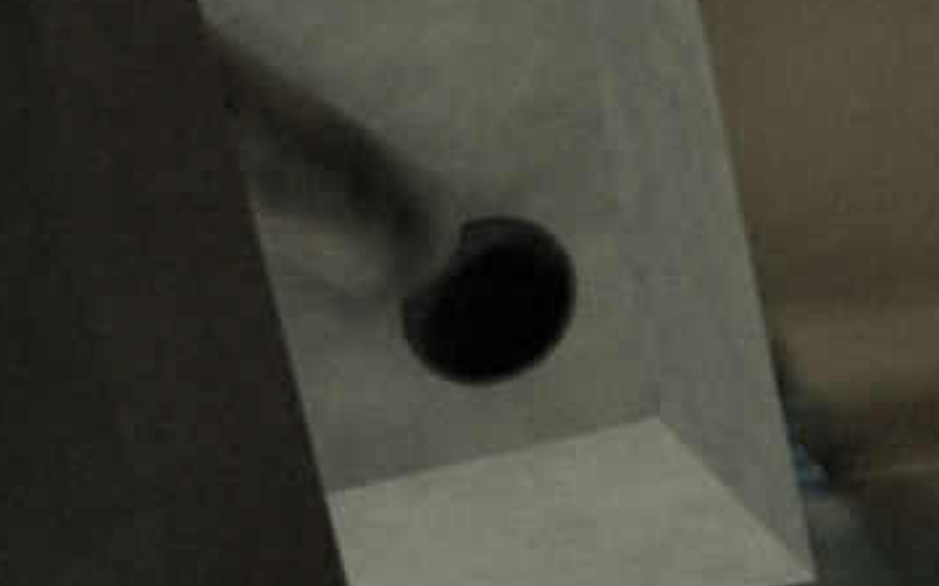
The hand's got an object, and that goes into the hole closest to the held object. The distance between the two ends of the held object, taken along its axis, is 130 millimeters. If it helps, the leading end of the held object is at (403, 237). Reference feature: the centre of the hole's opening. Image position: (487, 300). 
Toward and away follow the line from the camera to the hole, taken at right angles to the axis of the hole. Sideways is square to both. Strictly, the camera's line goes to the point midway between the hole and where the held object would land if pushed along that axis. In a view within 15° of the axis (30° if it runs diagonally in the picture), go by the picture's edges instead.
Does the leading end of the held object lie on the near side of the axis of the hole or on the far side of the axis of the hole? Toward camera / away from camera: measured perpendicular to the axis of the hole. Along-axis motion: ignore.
Far side
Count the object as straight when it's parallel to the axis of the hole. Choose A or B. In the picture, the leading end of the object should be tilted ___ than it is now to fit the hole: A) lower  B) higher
A
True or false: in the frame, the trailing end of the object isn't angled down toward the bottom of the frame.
False
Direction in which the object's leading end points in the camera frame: [0.56, 0.36, 0.75]
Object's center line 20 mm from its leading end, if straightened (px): (278, 116)
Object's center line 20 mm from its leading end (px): (257, 151)
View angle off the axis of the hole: 30°
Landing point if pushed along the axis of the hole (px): (430, 264)
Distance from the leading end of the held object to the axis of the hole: 5.2 mm
